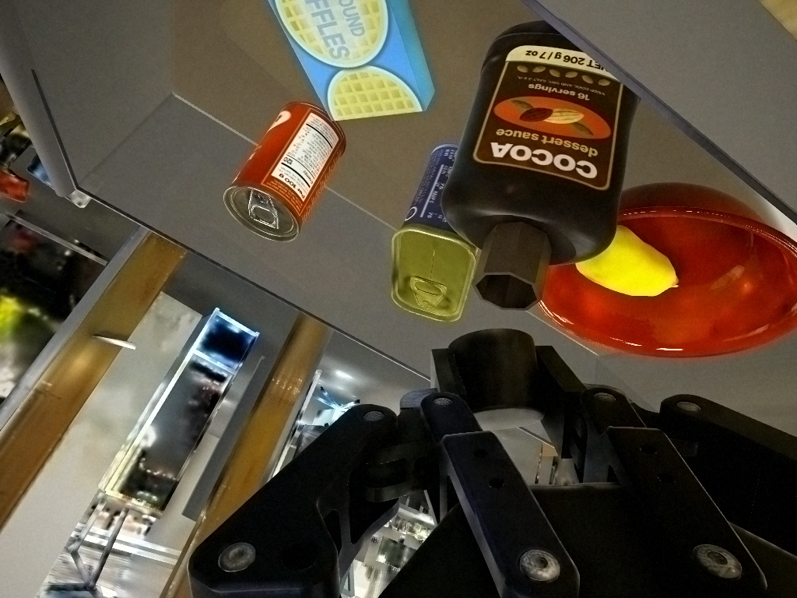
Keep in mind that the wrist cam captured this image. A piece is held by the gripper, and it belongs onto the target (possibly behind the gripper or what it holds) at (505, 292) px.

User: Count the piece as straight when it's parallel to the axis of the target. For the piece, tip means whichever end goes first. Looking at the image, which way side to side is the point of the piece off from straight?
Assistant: Left
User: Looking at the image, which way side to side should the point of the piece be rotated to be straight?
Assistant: Right
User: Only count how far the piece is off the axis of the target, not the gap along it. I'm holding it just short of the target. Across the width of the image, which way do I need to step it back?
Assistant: To the right.
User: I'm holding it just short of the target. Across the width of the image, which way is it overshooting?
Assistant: To the left.
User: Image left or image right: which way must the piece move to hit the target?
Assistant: Image right
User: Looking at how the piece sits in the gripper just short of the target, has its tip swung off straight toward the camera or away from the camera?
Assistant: Its tip has swung 3° toward the camera.
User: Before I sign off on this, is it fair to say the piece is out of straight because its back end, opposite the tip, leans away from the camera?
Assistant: Yes
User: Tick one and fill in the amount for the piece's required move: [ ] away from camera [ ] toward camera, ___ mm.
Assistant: Toward camera, 5.6 mm
